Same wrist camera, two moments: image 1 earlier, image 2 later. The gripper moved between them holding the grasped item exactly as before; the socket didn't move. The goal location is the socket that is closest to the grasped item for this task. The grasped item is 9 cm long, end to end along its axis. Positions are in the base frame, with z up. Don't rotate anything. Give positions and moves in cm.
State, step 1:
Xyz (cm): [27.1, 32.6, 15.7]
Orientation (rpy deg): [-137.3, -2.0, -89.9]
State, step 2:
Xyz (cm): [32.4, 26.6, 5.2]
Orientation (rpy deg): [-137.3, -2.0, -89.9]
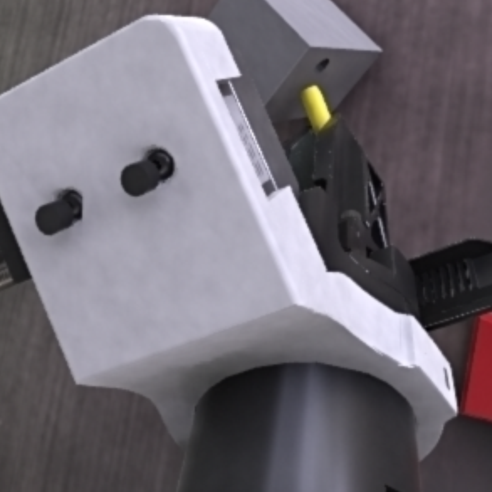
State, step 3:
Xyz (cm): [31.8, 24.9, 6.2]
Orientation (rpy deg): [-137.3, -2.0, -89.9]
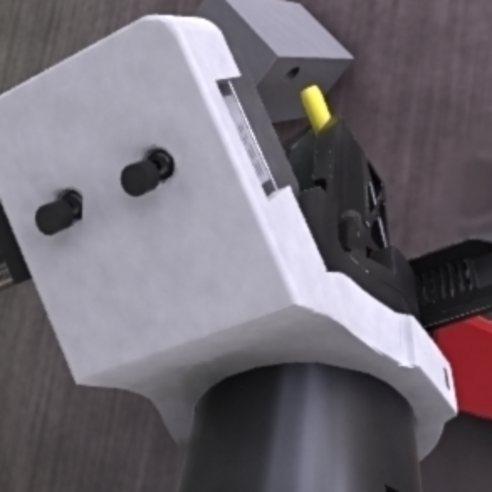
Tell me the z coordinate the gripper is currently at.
6.2 cm

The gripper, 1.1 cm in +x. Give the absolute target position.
[32.9, 24.9, 6.2]
